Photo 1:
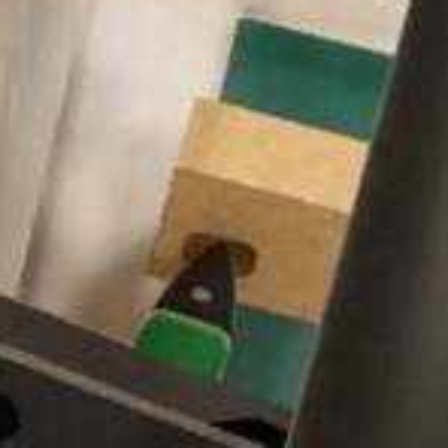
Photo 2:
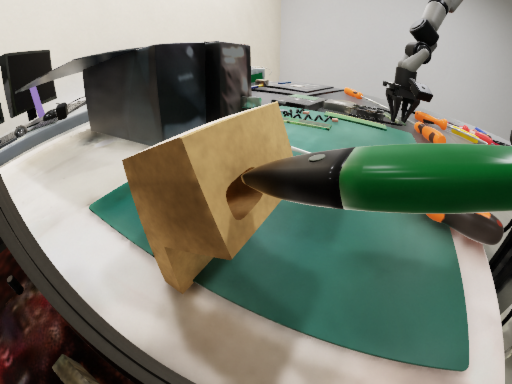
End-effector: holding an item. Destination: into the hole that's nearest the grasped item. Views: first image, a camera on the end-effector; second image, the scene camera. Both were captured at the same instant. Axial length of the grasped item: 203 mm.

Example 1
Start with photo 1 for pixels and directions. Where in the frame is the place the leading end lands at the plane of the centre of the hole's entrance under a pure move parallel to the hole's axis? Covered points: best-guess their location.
(223, 240)
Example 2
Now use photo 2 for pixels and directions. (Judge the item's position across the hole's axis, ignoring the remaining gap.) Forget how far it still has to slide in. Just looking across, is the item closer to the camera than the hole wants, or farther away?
closer
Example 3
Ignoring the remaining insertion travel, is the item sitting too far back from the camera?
No.
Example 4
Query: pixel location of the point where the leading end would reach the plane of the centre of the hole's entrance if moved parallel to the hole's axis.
(241, 178)
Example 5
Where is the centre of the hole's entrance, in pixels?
(246, 192)
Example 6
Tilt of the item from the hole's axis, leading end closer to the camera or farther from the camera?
farther
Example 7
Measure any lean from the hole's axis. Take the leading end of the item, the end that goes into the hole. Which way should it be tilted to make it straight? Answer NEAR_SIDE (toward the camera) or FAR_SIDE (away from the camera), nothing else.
NEAR_SIDE
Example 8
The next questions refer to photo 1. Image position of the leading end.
(223, 243)
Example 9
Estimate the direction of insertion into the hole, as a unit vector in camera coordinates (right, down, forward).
[0.15, -0.52, 0.84]
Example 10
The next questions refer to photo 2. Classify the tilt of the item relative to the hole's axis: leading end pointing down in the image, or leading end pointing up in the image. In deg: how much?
3° up
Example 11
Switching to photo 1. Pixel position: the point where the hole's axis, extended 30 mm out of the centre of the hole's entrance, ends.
(207, 329)
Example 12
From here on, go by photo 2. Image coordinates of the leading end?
(243, 178)
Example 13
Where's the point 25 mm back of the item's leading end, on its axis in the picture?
(308, 176)
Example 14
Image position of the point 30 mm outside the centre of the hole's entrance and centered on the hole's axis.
(328, 187)
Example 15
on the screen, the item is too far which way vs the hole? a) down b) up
b
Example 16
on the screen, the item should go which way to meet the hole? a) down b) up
a
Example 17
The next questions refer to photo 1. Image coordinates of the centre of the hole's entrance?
(219, 255)
